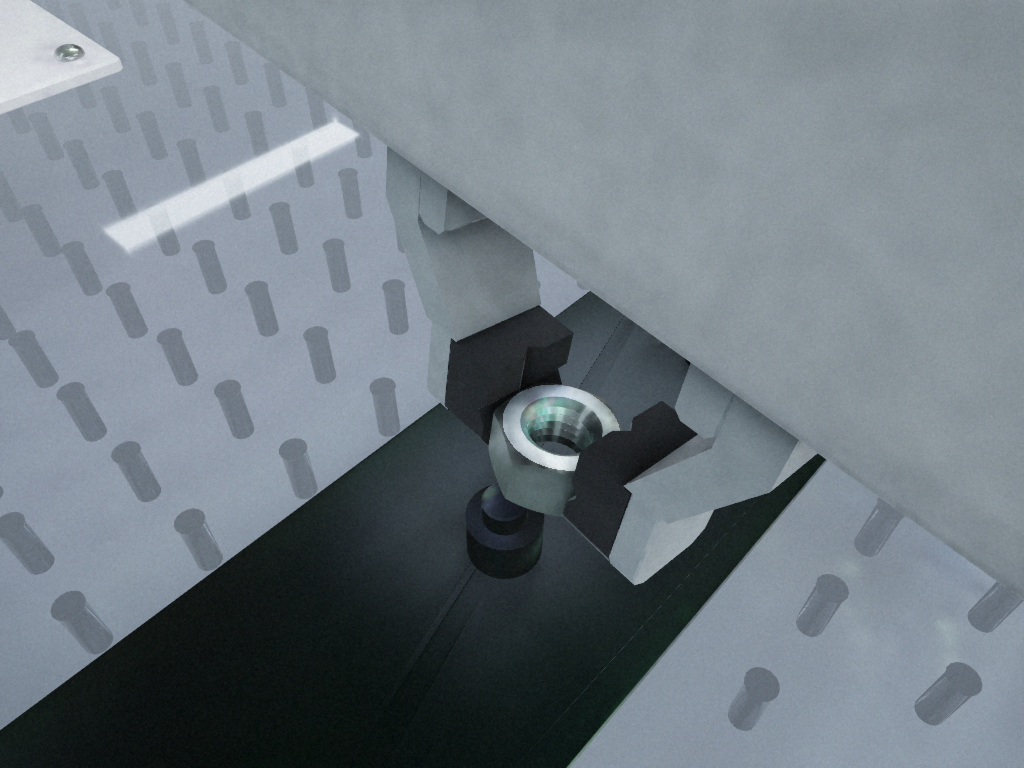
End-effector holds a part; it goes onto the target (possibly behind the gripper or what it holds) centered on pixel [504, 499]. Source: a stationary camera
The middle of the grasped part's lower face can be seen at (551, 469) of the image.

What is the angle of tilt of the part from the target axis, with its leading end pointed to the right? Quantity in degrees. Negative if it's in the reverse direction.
-6.3
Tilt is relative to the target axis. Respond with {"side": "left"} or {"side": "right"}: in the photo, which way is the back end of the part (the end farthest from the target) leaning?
{"side": "right"}
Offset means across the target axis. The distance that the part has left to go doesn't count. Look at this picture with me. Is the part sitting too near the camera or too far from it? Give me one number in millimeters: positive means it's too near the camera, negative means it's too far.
+2.5 mm
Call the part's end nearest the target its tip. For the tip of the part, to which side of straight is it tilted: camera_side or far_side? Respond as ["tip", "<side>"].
["tip", "camera_side"]
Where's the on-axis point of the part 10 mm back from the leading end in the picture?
(561, 426)
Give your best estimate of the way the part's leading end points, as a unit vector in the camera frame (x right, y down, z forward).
[-0.12, 0.73, 0.67]
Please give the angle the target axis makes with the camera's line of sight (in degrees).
34.2°
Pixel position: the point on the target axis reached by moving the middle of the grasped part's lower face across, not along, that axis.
(505, 454)
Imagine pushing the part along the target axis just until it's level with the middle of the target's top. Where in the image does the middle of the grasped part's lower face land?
(547, 513)
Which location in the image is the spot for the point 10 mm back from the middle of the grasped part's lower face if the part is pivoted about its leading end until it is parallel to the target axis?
(554, 430)
